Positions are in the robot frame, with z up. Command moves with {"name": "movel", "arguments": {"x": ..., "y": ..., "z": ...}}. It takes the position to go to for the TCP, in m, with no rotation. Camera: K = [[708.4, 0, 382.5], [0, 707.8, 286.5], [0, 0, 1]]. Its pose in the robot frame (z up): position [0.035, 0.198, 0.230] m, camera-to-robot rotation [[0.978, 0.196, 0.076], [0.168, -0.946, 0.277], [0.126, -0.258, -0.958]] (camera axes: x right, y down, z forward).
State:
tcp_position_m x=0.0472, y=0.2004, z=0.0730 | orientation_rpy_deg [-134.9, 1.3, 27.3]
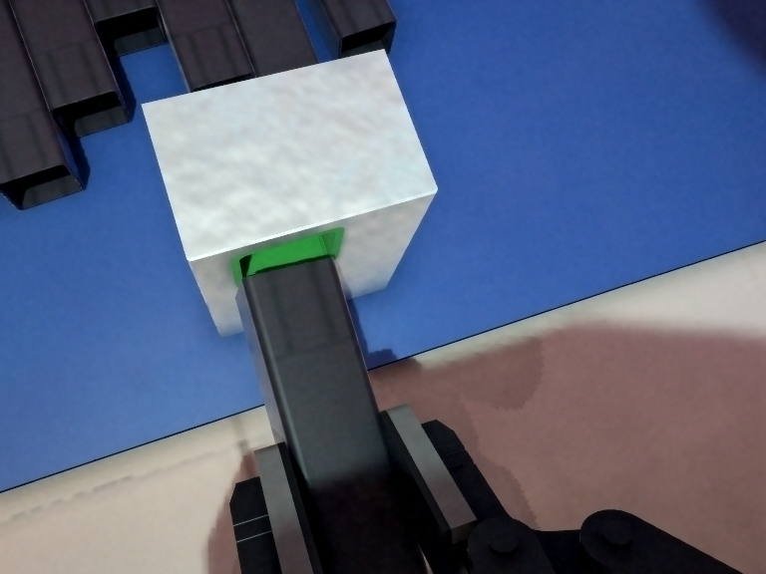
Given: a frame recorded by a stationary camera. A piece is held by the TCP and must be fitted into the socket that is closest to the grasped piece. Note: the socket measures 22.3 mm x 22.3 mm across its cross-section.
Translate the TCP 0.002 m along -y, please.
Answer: {"name": "movel", "arguments": {"x": 0.0472, "y": 0.1984, "z": 0.0730}}
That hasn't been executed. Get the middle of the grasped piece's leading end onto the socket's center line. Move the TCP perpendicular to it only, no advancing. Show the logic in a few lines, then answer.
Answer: Now at x=0.0472, y=0.2004, z=0.0730
Move by x=0.0022, y=0.0012, z=0.0002
x: 0.0472 + 0.0022 = 0.0494
y: 0.2004 + 0.0012 = 0.2016
z: 0.0730 + 0.0002 = 0.0732
Answer: {"name": "movel", "arguments": {"x": 0.0494, "y": 0.2016, "z": 0.0732}}
